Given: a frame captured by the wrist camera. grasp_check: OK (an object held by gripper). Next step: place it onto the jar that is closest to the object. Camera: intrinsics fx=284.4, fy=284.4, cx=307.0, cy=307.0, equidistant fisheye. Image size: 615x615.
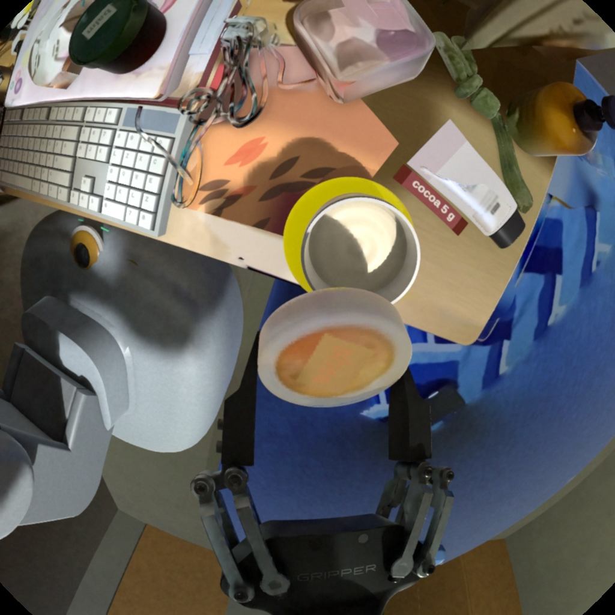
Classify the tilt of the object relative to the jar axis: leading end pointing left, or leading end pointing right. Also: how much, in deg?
left, 7 degrees

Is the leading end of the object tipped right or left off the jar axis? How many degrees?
left, 7 degrees

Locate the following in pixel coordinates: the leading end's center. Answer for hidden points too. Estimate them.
(332, 344)

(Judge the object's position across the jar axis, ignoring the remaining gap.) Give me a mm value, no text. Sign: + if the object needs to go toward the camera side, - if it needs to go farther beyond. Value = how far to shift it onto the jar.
33.3

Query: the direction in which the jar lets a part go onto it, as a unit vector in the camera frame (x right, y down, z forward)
[0.10, -0.41, 0.91]

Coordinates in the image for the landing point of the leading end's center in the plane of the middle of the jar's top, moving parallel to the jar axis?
(333, 320)

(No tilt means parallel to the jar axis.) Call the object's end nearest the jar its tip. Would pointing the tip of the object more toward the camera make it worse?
Yes

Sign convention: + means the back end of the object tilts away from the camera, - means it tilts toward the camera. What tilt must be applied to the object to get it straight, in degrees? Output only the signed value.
-19

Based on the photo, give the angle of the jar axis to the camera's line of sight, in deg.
15 degrees

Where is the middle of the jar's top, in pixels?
(361, 258)

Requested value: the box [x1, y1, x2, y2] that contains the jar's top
[301, 198, 419, 313]
